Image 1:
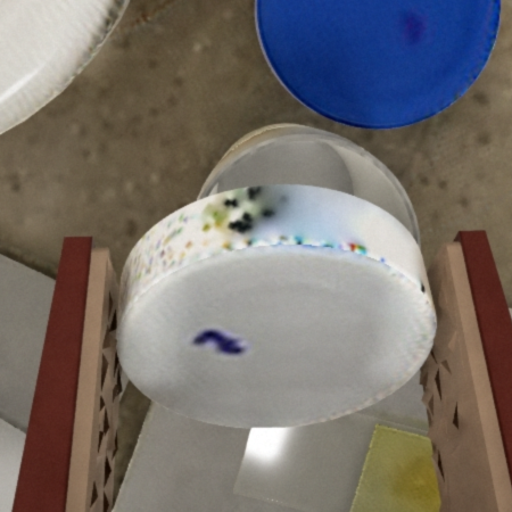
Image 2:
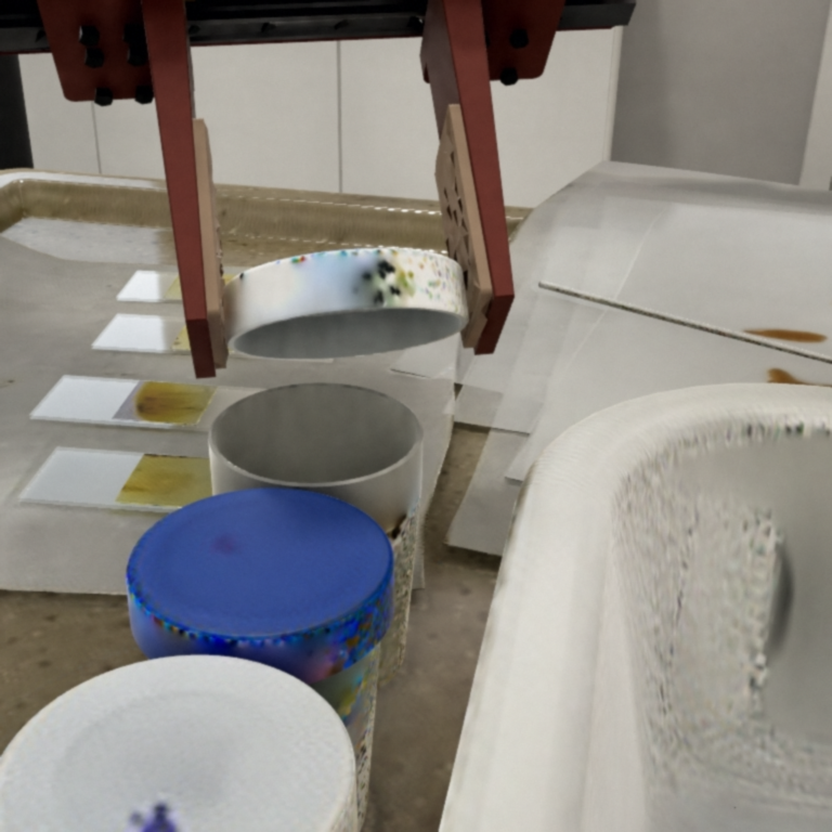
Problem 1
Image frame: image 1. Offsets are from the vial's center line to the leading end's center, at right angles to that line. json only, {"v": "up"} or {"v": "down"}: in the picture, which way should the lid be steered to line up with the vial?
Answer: {"v": "up"}
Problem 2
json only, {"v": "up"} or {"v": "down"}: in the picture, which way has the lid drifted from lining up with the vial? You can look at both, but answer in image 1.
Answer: {"v": "down"}
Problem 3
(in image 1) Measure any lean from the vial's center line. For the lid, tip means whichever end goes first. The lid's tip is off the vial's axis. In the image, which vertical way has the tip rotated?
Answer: Up
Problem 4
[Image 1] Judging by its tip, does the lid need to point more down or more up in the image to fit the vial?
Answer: down
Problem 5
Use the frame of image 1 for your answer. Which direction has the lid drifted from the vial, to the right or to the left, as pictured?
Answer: It has drifted to the left.
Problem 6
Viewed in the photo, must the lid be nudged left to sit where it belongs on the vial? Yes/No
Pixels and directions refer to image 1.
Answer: No
